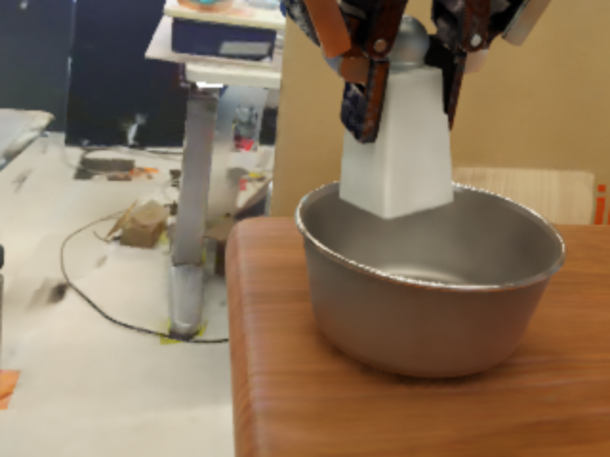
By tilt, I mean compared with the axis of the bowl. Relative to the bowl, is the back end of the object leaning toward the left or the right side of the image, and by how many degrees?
Toward the left side, 8 degrees

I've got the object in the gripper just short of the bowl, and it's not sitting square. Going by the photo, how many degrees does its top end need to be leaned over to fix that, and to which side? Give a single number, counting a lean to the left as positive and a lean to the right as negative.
-8°

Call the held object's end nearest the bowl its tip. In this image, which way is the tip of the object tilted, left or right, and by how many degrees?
Right, 8 degrees

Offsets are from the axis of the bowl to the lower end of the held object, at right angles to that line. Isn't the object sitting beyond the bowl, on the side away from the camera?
No

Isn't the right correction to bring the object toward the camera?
No

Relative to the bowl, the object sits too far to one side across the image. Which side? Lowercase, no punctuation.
left

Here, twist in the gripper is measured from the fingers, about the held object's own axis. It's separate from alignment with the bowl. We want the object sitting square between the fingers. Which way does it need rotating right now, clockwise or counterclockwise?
It needs rotating clockwise, by 8°.

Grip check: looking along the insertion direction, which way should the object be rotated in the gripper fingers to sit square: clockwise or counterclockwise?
Clockwise

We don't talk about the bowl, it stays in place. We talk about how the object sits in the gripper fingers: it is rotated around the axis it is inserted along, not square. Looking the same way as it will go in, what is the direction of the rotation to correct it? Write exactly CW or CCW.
CW
